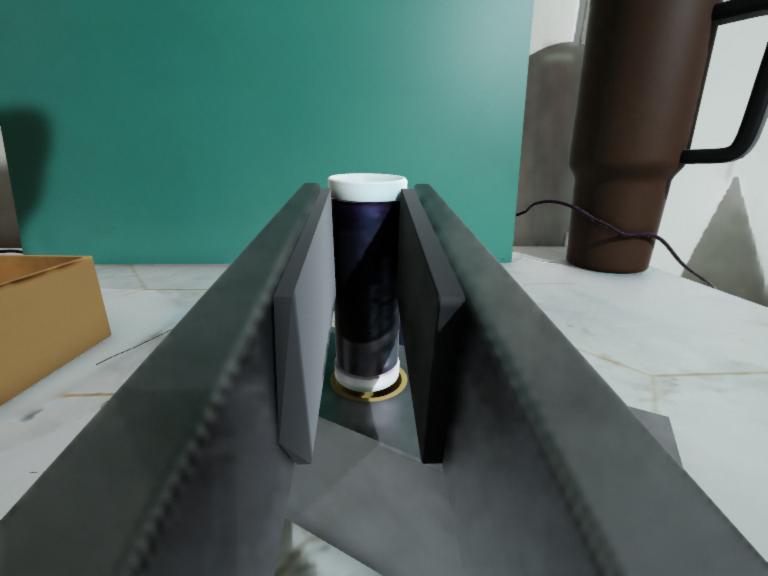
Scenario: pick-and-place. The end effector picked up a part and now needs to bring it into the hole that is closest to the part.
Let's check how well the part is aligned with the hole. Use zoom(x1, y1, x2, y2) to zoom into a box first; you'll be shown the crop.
zoom(190, 130, 530, 470)
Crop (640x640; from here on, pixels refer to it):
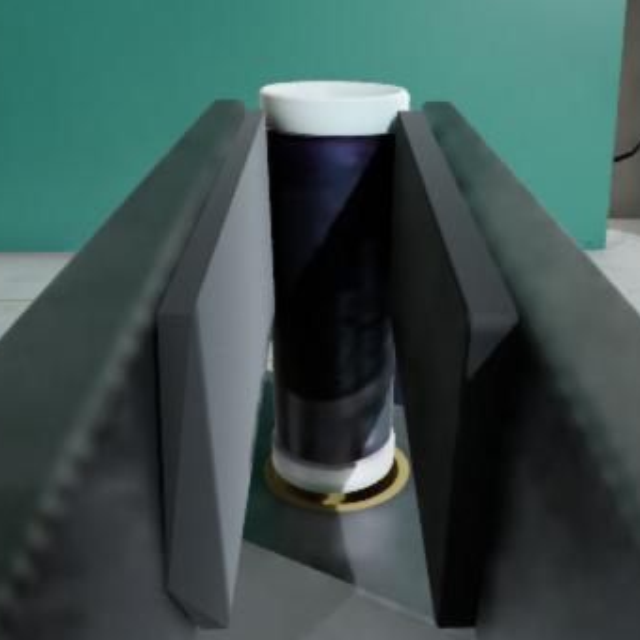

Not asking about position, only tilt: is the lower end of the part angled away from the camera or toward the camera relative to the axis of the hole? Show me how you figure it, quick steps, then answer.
Lower end at (333, 456)
50 mm back along its center line: (334, 144)
If it were straight, that would be at (333, 141)
The difference has a component of 2.8 px toward the camera
At about 0.85 px/mm, that's 2.8 / 0.85 = 3.3 mm
Its back end leans asin(3.3 / 50) = 4° that way, so its lower end points away from the camera
=> away

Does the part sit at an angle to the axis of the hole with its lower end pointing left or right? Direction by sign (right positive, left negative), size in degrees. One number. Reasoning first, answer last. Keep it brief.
Lower end at (333, 456)
50 mm back along its center line: (334, 144)
If it were straight, that would be at (333, 141)
The difference has a component of 0.8 px right
At about 7.37 px/mm, that's 0.8 / 7.37 = 0.1 mm
Its back end leans asin(0.1 / 50) = 0° that way
=> 0

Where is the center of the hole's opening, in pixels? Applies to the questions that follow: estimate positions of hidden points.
(336, 466)

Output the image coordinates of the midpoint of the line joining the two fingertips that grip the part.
(334, 215)

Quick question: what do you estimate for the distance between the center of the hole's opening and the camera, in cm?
11.6 cm

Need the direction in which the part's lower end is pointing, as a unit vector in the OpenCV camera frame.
[-0.02, 0.92, 0.39]

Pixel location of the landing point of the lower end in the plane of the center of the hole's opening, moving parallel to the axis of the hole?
(333, 467)
